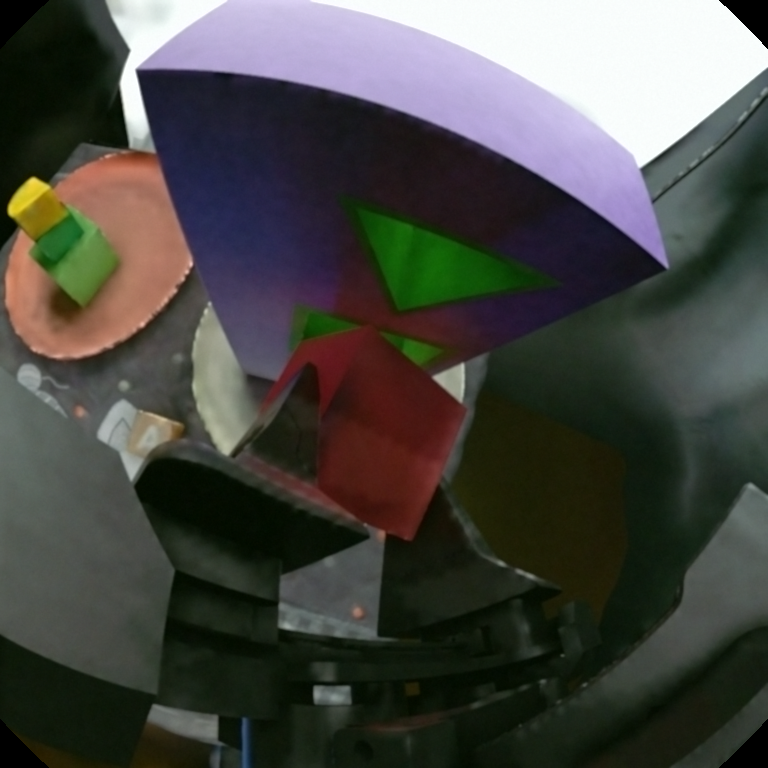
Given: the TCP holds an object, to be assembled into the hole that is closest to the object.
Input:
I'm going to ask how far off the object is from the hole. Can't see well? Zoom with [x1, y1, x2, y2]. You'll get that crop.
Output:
[250, 150, 660, 560]
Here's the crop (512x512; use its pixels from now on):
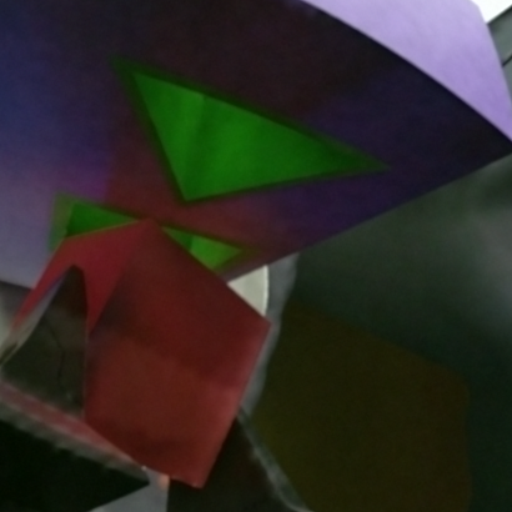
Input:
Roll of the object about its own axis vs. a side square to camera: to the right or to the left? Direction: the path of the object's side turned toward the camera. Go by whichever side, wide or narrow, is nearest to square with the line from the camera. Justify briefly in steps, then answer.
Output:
Across its leading end, its midline runs from [98, 229] to [213, 318]
Square to the camera, that would run from [87, 240] to [235, 315]
So it's rolled about 31° to the right
Answer: Right
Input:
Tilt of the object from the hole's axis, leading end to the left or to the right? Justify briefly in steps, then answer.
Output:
Leading end at [161, 277]
30 mm back along its center line: [115, 368]
If it were straight, that would be at [142, 378]
The difference has a component of 28.3 px to the left
At about 3.55 px/mm, that's 28.3 / 3.55 = 8.0 mm
Its tail end leans asin(8.0 / 30) = 15° that way, so its leading end points to the right
Answer: Right
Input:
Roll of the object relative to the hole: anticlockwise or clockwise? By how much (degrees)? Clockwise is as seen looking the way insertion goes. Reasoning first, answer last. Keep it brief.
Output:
Across its leading end, its midline runs from [98, 229] to [213, 318]
Matched to the hole, that would run from [88, 236] to [230, 317]
So it's rolled about 22° clockwise
Answer: 22° clockwise
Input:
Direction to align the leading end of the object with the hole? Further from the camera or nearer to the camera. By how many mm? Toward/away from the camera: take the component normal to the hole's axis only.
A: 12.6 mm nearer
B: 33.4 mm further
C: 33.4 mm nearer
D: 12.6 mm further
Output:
D
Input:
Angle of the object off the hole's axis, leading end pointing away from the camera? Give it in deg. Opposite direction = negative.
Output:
+4
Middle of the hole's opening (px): [139, 250]
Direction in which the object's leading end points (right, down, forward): [0.42, -0.85, 0.30]
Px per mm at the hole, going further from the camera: 0.9
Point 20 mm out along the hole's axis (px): [127, 309]
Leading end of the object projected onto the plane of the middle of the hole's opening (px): [168, 243]
